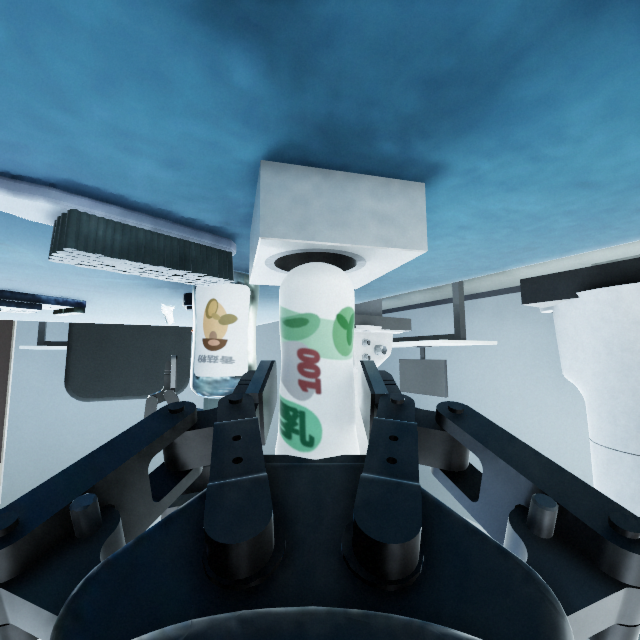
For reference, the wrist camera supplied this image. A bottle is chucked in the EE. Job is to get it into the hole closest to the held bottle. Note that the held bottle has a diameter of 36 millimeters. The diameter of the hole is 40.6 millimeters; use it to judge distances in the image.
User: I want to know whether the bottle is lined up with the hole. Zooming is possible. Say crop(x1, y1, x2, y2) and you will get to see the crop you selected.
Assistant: crop(170, 130, 510, 470)
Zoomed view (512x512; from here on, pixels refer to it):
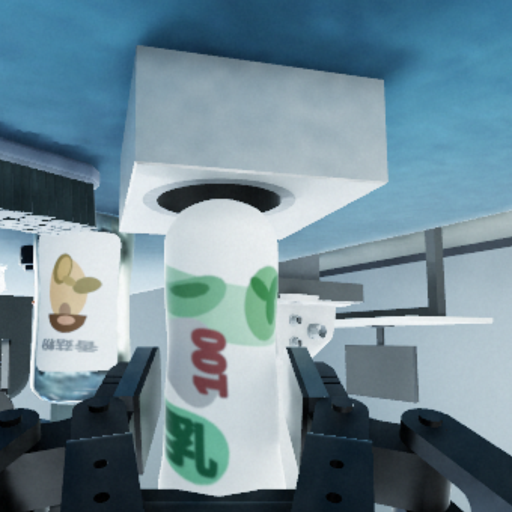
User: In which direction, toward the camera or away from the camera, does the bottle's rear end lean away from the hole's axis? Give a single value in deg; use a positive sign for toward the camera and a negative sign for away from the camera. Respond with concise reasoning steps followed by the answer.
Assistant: If it were straight, the bottle would be seen about 75° from end-on
It's seen about 67° from end-on
Its rear end leans 75 - 67 = 8° toward the camera, so its leading end points away from the camera
So: +8
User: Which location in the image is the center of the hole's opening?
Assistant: (219,202)
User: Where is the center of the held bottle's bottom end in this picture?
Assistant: (220,210)
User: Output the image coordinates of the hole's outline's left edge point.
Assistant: (157,202)
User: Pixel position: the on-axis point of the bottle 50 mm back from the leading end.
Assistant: (221,363)
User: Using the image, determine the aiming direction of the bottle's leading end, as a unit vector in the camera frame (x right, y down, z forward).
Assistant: [-0.01, -0.97, 0.25]
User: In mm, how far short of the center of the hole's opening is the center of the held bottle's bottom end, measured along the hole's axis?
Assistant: 2.4 mm
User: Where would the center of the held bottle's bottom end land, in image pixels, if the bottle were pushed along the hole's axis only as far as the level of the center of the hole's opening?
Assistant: (220,202)
